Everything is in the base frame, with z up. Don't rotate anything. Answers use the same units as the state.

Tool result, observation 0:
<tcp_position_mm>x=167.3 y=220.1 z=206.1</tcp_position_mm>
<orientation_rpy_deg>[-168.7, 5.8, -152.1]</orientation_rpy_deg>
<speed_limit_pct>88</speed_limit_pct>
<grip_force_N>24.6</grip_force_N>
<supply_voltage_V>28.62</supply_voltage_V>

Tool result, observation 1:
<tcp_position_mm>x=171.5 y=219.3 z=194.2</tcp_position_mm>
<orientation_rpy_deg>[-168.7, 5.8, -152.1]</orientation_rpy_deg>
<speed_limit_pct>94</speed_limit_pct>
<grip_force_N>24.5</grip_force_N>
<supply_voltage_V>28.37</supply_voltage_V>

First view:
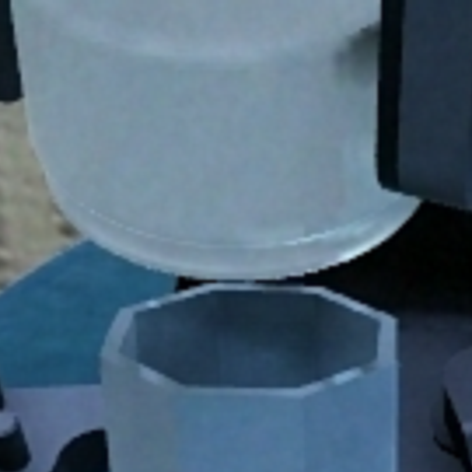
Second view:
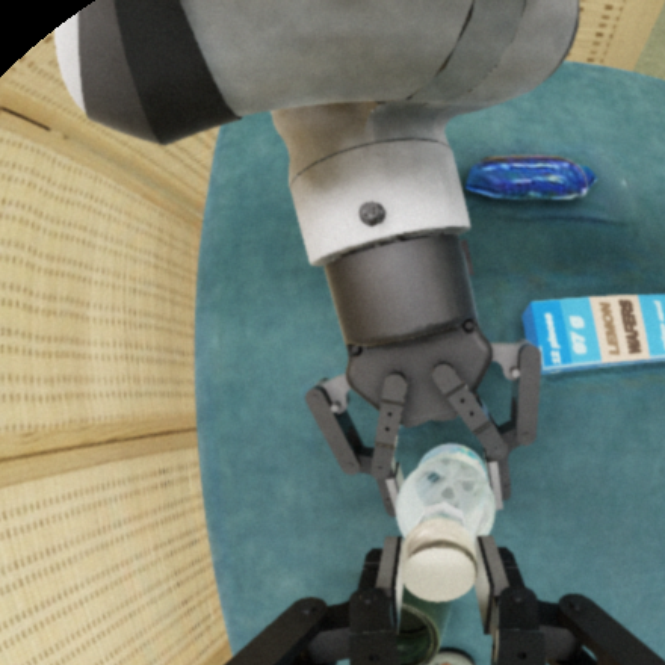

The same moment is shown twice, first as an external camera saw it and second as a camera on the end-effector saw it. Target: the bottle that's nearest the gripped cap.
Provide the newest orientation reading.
[-168.7, 5.8, -152.1]

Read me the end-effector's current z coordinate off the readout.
194.2 mm
